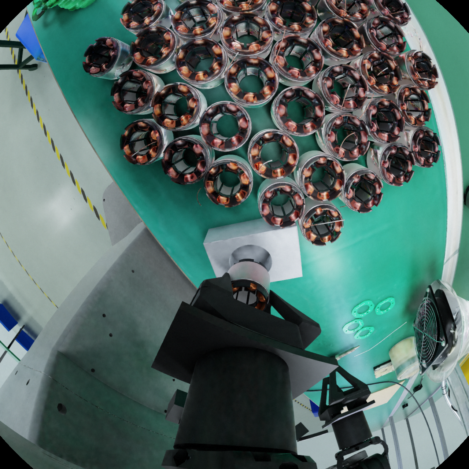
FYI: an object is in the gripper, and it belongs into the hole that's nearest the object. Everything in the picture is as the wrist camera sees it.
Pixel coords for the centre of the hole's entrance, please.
[250, 263]
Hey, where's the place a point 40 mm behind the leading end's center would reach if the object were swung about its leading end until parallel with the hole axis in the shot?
[247, 302]
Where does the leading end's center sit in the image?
[248, 274]
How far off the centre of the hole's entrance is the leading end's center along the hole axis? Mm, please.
12.4 mm
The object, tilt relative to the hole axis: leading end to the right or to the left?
right
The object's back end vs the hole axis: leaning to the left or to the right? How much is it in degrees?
left, 4.2°
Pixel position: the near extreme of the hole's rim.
[251, 244]
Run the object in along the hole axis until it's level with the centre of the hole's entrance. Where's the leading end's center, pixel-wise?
[249, 267]
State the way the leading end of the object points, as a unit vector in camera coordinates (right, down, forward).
[0.15, -0.46, 0.88]
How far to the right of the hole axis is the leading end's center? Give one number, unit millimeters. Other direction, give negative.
-1.3
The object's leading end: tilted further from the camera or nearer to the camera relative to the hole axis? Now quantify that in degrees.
further, 1.7°
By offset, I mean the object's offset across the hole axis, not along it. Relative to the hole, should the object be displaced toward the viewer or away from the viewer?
Toward the viewer
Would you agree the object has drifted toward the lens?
No
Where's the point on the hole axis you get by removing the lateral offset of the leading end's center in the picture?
[250, 270]
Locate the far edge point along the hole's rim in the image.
[250, 279]
